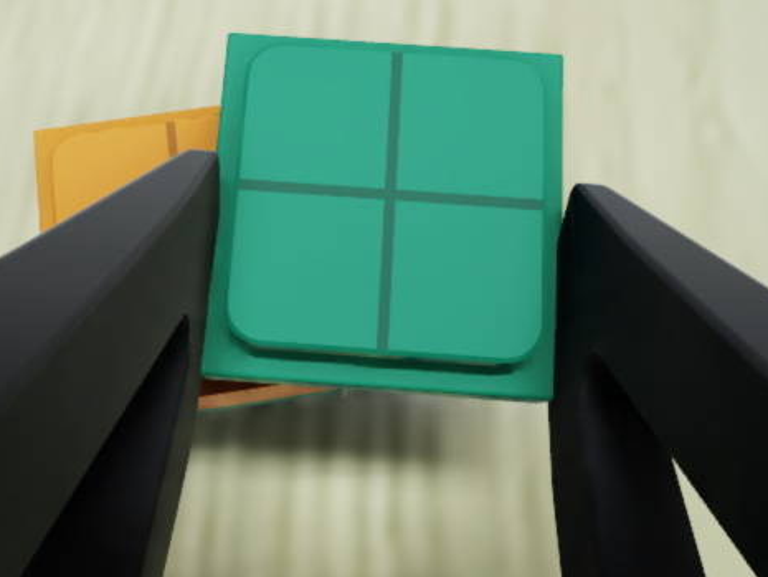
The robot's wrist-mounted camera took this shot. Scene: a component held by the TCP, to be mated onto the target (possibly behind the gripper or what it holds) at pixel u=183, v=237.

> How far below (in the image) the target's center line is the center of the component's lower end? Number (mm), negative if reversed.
0
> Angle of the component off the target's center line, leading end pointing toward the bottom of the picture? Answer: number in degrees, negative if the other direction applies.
-3
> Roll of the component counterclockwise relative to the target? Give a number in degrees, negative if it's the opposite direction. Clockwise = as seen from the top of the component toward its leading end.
-13
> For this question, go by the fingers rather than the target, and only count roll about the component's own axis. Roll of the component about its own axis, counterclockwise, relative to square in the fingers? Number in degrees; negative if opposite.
+1
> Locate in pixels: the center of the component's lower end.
(379, 227)
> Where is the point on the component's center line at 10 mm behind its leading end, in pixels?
(387, 205)
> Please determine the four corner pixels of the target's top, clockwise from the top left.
(44, 134), (292, 100), (330, 347), (62, 388)
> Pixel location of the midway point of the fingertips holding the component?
(387, 225)
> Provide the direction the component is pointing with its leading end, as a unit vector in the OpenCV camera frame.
[0.00, 0.26, 0.96]
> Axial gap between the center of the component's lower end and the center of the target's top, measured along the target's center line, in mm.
Hard to tell when looking along the axis: about 0 to 8 mm. A side view would settle it.
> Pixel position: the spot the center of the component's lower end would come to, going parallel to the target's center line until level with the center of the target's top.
(375, 238)
